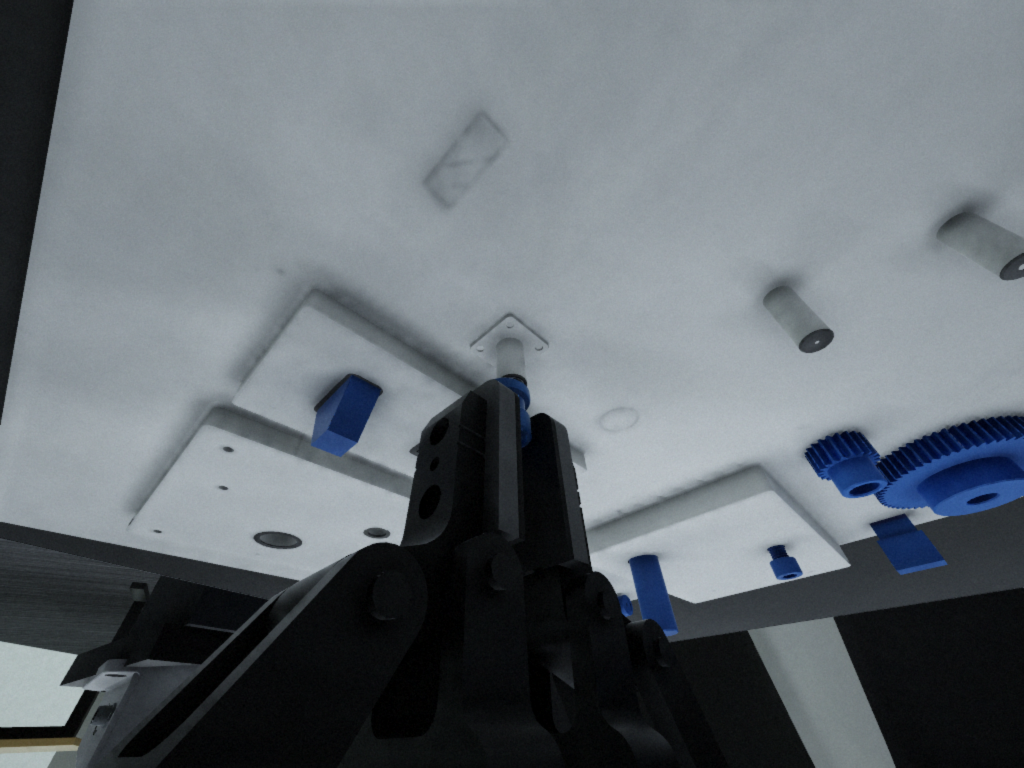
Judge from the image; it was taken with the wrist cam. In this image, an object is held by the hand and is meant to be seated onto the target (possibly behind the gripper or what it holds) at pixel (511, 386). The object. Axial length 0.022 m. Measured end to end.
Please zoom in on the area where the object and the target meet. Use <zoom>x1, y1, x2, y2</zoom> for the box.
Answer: <zoom>450, 330, 550, 430</zoom>
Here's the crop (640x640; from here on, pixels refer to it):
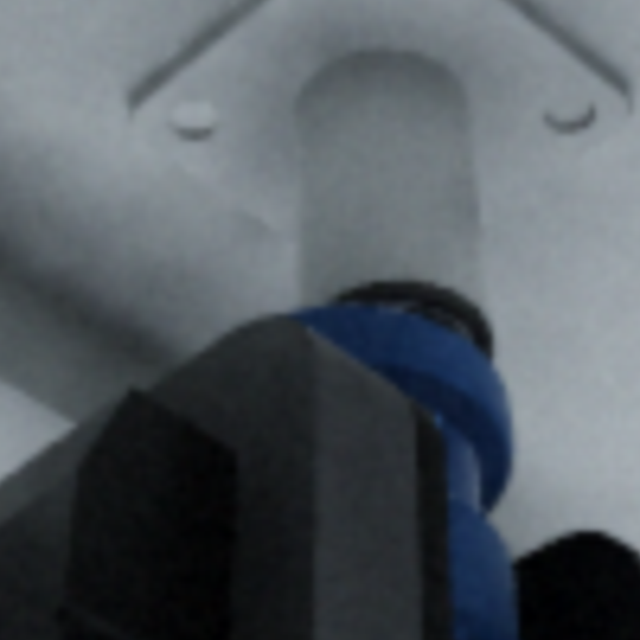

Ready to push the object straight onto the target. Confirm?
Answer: No. Move the object 2.3 mm to the right and 2.7 mm nearer to the camera. Then guide it straight on.

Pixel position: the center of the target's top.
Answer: (396, 358)

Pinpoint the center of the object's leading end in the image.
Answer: (344, 411)

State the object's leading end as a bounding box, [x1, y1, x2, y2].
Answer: [176, 295, 509, 516]

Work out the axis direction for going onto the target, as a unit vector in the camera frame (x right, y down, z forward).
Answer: [-0.04, -0.73, 0.68]

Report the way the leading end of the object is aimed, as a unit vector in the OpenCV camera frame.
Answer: [-0.03, -0.73, 0.68]

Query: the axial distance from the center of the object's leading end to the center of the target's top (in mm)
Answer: 0.4 mm

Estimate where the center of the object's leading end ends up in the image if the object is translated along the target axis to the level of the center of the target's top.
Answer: (343, 404)

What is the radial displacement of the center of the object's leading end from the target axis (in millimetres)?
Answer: 3.6 mm
